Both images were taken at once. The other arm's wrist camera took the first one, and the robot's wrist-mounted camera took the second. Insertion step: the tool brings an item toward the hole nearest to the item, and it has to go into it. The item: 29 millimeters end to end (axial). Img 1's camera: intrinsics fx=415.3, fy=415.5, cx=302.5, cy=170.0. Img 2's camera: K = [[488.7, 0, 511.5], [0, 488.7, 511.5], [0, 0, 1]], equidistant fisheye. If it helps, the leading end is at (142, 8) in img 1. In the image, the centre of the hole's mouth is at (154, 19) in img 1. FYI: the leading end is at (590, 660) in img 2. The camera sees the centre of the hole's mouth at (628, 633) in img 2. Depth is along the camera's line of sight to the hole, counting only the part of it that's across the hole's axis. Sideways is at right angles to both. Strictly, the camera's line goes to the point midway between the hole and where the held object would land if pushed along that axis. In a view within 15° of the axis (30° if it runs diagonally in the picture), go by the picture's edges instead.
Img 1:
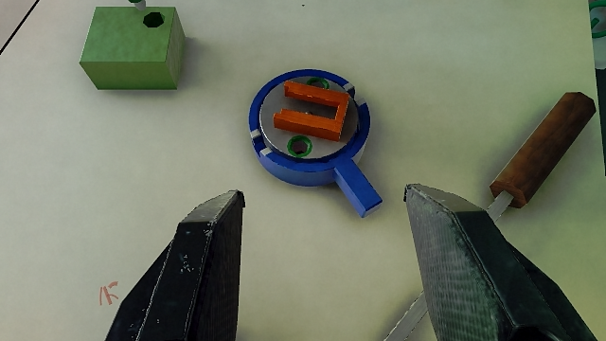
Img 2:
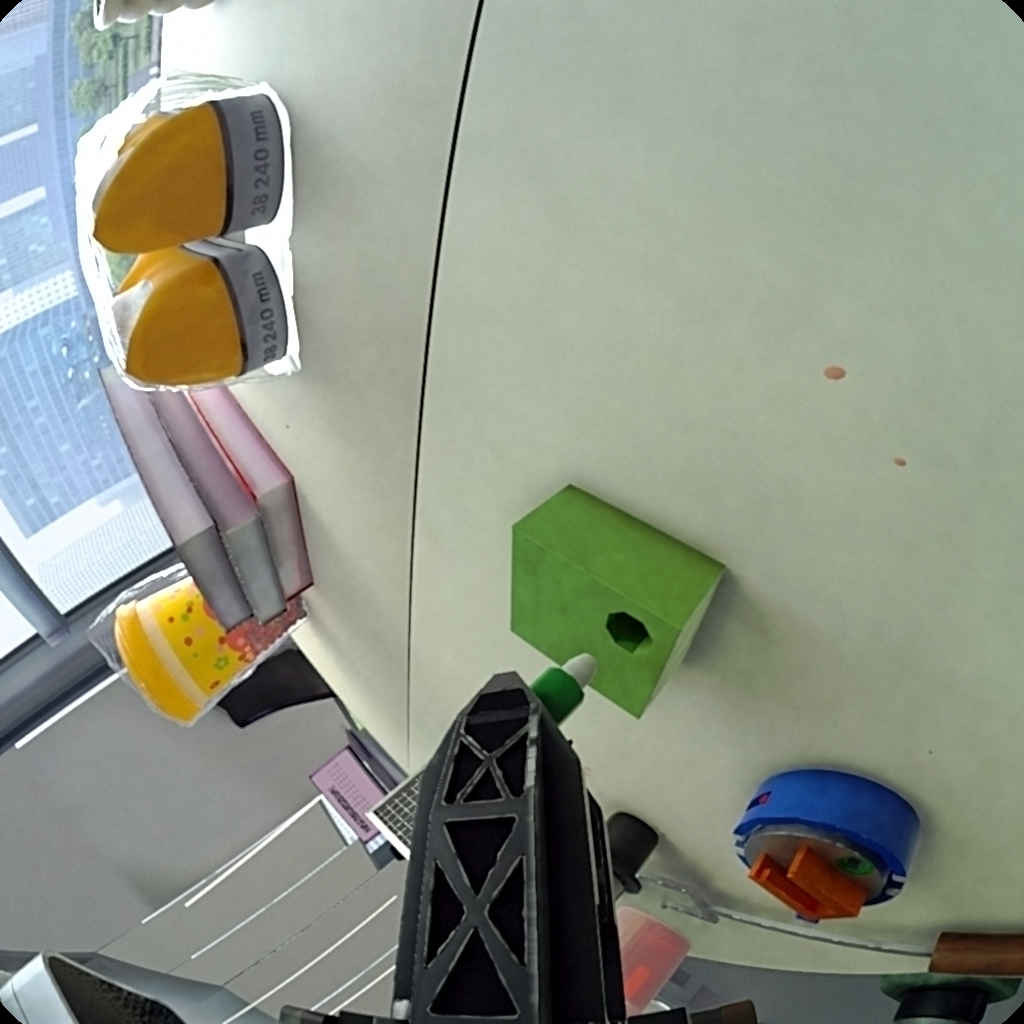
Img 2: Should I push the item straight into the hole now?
Not yet. Shift the item 2.5 mm to the right and 2.9 mm nearer to the camera. Then push it straight in.
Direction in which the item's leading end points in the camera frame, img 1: [0.03, 0.41, 0.91]
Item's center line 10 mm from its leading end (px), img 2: (563, 687)
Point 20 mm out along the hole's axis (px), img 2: (580, 687)
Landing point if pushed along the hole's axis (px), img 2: (616, 631)
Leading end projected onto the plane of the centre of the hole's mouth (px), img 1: (148, 22)

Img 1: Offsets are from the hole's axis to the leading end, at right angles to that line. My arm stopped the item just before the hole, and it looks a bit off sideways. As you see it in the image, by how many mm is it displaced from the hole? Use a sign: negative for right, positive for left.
+3.8 mm

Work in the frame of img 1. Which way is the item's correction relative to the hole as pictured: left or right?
Right
